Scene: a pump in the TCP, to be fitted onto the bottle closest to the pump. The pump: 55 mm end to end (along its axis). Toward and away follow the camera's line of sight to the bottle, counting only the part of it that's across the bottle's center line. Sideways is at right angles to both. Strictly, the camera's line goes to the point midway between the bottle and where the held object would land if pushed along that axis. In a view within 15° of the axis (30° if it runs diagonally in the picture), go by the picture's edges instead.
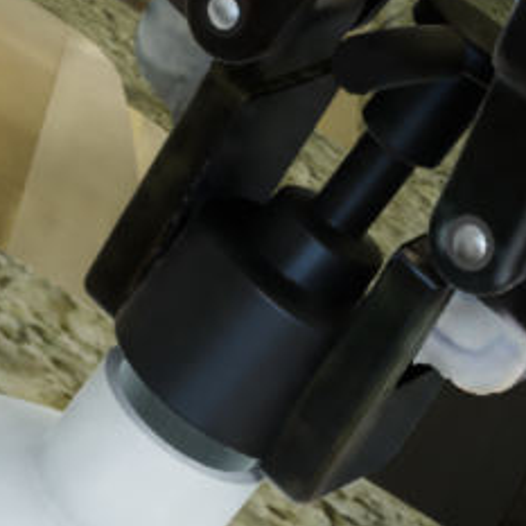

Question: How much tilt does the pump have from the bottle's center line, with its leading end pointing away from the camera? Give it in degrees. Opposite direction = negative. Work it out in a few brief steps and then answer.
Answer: If it were straight, the pump would be seen about 64° from end-on
It's seen about 68° from end-on
Its top leans 68 - 64 = 4° farther from the camera, so its leading end points closer to the camera
=> -4
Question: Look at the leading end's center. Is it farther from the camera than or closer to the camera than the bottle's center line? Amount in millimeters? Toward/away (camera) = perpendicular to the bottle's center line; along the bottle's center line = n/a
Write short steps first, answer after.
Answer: Leading end at (207, 385), bottle at (189, 411)
Gap along the axis ≈ 2.9 mm
Pushed straight on, it lands at (194, 402)
Its miss has a component of 10.0 px farther from the camera
Scale that way ≈ 3.75 px/mm
Offset = 10.0 / 3.75 = 2.7 mm
=> 2.7 mm farther
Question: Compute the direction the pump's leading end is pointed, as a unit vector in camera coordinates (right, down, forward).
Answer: [-0.56, 0.74, 0.37]
